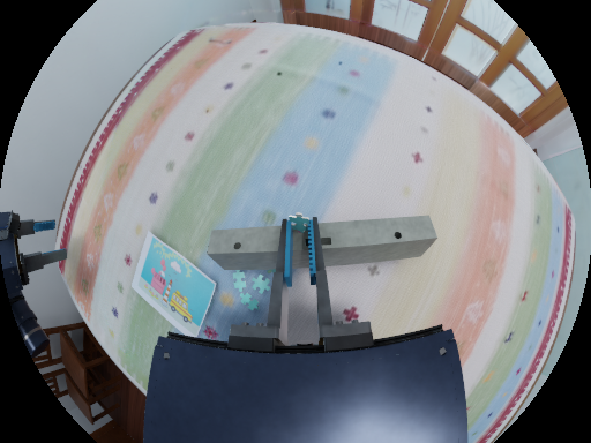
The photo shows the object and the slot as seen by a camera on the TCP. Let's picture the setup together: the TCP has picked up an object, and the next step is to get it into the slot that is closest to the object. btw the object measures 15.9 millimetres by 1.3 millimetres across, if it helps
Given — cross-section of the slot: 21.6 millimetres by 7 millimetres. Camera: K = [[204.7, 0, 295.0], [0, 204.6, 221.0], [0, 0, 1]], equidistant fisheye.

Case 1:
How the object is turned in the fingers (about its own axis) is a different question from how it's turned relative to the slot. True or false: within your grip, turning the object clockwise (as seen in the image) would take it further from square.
True
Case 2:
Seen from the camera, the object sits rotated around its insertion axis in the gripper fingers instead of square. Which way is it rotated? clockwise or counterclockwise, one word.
clockwise
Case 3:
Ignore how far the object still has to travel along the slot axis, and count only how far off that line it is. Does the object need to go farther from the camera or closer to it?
Closer to the camera, by 8.8 mm.
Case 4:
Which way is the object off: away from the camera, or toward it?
away
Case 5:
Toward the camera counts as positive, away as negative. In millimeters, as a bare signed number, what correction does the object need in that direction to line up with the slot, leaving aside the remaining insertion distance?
8.8
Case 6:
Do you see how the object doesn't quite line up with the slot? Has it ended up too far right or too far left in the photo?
It's ended up too far left.
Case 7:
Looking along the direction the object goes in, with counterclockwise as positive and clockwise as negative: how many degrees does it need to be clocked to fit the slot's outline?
12°
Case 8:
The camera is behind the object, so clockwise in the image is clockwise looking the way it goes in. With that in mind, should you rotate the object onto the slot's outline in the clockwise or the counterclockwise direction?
Rotate it in the counterclockwise direction.
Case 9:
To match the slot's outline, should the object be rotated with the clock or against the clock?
against
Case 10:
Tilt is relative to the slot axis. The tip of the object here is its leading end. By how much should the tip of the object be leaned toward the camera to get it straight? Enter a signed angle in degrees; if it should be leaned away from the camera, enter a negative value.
4°
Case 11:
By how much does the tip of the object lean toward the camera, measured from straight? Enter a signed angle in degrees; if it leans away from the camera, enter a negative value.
-4°
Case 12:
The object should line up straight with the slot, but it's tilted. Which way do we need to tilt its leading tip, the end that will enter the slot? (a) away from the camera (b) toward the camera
b
